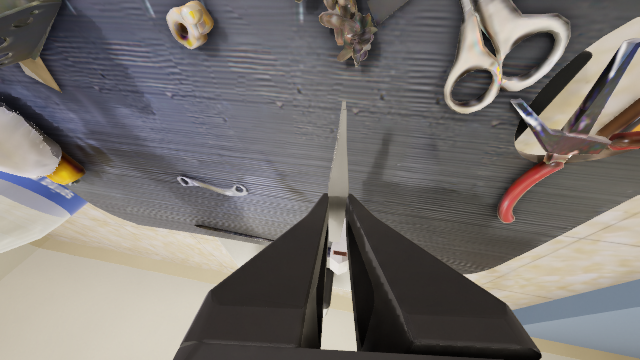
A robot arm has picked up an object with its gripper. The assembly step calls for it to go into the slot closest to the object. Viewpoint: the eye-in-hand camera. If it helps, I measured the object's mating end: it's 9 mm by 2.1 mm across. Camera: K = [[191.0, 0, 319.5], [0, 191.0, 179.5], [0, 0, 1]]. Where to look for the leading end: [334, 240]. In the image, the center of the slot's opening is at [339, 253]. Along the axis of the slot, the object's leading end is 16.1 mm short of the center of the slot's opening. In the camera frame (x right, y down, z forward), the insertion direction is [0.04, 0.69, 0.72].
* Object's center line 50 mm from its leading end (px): [336, 208]
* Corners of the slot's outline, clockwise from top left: [334, 250], [346, 252], [345, 256], [333, 254]
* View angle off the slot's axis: 23°
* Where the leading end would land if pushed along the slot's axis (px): [334, 249]
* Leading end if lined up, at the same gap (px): [340, 244]
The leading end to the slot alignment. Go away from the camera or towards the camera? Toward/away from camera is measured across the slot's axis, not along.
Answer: Towards
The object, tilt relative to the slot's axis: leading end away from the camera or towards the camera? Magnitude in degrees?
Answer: Away, 5°
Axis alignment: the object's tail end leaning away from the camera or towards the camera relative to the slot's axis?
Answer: Towards
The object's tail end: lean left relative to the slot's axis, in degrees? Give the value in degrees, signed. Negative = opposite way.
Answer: -1
